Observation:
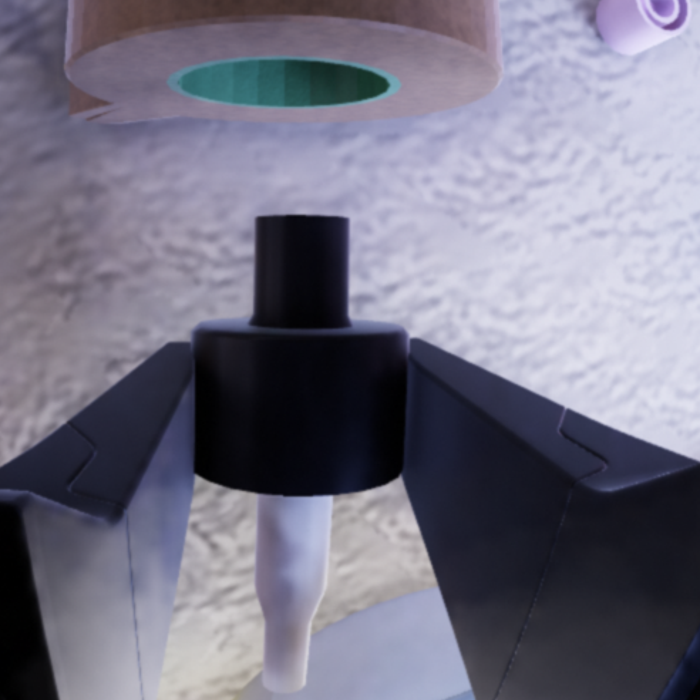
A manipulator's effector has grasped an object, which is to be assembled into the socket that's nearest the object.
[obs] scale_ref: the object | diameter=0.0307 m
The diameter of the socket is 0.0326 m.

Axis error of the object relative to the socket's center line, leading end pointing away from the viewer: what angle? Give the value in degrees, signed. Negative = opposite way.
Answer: 1

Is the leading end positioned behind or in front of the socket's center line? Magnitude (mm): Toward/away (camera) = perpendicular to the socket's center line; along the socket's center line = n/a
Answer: 7.3 mm in front

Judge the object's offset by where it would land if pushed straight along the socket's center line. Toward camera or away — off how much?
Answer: 7.3 mm toward the camera.

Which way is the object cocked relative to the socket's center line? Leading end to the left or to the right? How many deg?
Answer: 1° left
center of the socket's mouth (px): (283, 86)
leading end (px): (302, 218)
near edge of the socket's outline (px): (282, 59)
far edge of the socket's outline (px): (284, 106)
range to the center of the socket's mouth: 11.4 cm
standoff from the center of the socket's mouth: 20.5 mm
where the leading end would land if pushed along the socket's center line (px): (303, 75)
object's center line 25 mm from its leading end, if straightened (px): (297, 394)
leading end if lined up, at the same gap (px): (282, 219)
